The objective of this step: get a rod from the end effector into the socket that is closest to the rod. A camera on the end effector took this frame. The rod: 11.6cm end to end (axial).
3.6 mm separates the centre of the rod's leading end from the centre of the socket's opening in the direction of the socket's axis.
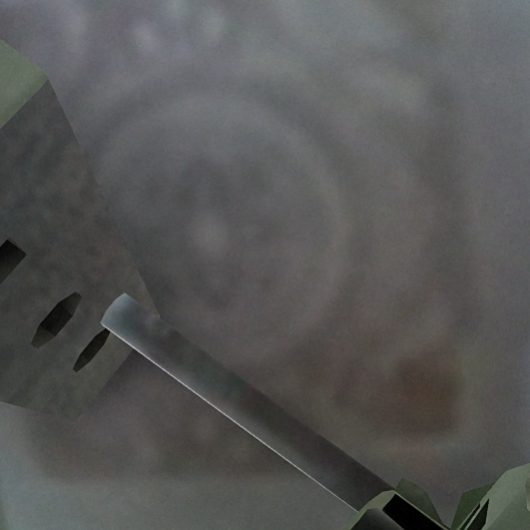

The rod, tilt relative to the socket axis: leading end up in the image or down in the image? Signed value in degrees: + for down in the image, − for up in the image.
1
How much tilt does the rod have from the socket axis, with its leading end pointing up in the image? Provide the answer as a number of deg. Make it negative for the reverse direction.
-1
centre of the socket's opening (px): [56, 320]
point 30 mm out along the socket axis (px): [269, 480]
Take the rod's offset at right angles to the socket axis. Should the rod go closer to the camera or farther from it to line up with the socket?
Closer
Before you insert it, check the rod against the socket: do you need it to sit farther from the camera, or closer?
Closer
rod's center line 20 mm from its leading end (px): [250, 408]
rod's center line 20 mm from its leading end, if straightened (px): [248, 410]
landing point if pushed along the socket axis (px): [89, 291]
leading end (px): [113, 309]
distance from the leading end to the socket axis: 6 mm
